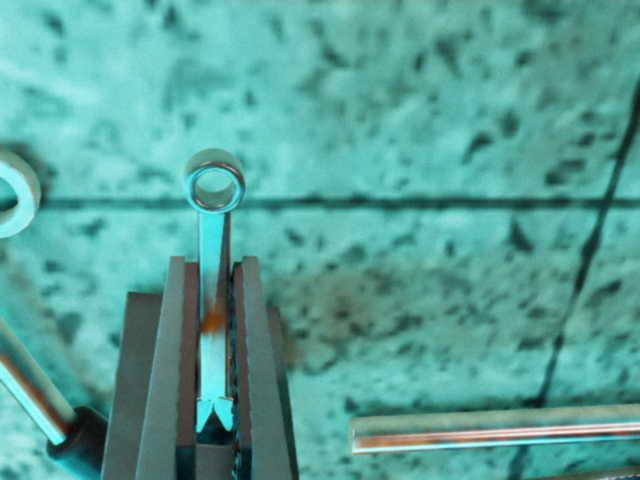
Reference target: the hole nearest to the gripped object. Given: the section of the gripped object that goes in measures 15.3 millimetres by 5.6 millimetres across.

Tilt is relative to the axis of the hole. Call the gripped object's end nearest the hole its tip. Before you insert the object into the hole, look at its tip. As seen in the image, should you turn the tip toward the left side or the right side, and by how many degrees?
The left side, 9 degrees
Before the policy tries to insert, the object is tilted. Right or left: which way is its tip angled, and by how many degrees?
Right, 9 degrees
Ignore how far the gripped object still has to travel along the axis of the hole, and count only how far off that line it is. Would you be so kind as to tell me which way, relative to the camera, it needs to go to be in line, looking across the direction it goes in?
Away from the camera
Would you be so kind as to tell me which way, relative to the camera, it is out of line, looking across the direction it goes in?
Toward the camera
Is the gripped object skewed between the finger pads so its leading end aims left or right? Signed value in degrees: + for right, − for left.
0
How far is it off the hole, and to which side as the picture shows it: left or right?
3.4 mm to the left
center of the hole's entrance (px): (224, 436)
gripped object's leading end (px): (213, 426)
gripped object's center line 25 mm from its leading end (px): (213, 354)
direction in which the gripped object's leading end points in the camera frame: [-0.08, 0.84, 0.54]
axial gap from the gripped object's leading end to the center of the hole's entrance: 5.4 mm
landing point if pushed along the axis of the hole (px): (210, 440)
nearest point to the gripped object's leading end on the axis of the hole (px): (227, 422)
